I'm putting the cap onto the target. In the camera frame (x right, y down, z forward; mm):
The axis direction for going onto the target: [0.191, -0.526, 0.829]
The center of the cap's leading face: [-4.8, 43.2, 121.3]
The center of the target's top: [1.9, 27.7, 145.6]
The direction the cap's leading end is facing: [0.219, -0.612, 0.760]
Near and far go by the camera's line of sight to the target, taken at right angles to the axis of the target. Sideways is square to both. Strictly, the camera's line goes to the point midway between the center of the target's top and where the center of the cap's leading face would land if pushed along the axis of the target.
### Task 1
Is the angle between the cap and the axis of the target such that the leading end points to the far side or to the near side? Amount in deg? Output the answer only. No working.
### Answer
Near side, 6°
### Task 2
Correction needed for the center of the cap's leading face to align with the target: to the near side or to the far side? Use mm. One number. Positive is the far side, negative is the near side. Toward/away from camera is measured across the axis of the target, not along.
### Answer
0
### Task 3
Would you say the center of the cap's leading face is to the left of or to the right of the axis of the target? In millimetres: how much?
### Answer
Left, 1 mm
